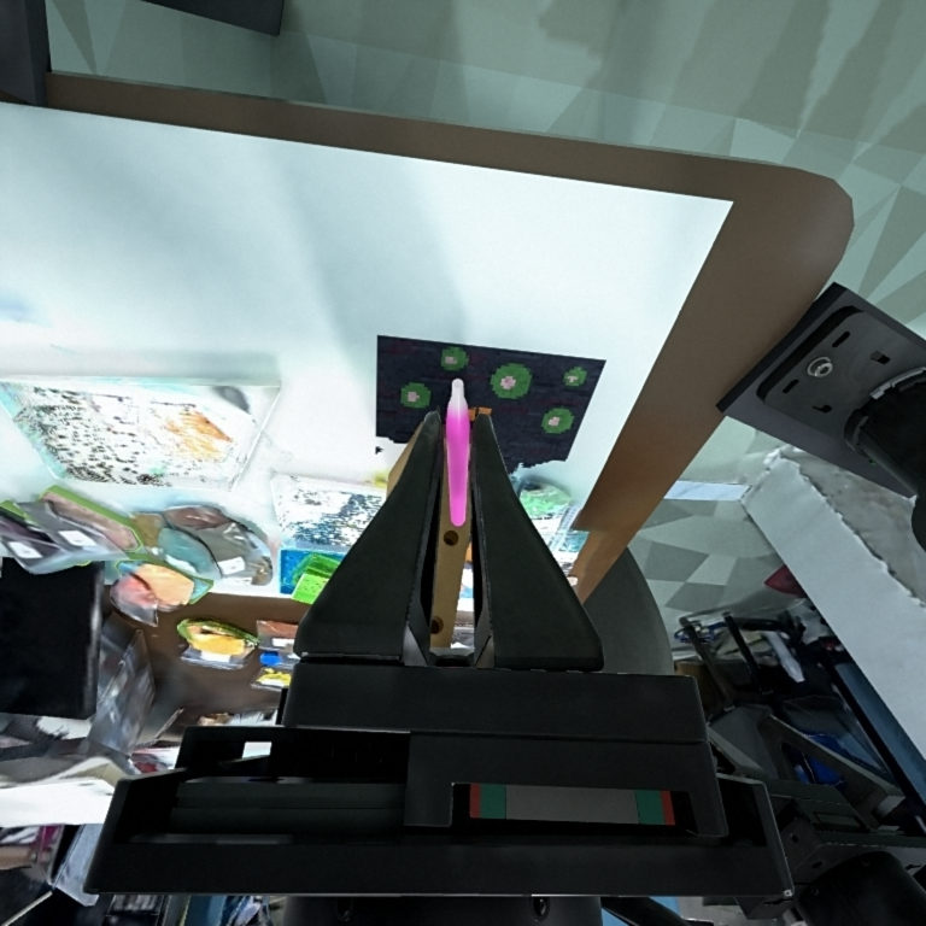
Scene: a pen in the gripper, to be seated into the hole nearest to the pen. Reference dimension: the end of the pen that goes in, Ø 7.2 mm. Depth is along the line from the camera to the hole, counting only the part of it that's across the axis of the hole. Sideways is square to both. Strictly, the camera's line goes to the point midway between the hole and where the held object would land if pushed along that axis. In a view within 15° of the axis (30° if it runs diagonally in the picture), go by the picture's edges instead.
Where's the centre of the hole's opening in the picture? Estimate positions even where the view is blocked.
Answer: [451, 538]
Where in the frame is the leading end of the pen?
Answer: [458, 520]
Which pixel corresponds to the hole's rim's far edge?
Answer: [454, 531]
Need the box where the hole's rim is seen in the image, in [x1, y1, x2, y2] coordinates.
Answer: [443, 530, 458, 545]
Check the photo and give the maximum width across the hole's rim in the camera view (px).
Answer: 16
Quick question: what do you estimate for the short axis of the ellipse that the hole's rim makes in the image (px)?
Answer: 15
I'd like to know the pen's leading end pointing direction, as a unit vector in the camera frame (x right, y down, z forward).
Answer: [-0.01, 0.41, 0.91]
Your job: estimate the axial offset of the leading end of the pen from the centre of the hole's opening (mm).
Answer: 24.0
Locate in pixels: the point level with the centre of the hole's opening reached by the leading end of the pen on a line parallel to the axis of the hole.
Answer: [450, 533]
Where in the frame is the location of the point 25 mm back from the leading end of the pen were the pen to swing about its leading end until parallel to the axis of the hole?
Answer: [467, 503]
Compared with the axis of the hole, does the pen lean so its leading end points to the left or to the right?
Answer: Right
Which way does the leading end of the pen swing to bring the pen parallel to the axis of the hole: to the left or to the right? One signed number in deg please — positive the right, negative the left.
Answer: -8
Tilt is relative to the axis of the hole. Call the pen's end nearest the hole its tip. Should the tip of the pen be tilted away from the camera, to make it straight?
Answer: No
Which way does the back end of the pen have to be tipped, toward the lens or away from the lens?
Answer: Away from the lens
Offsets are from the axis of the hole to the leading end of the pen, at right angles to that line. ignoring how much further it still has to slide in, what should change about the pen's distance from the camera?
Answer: make it closer
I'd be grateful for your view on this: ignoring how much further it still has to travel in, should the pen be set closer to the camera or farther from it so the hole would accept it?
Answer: closer
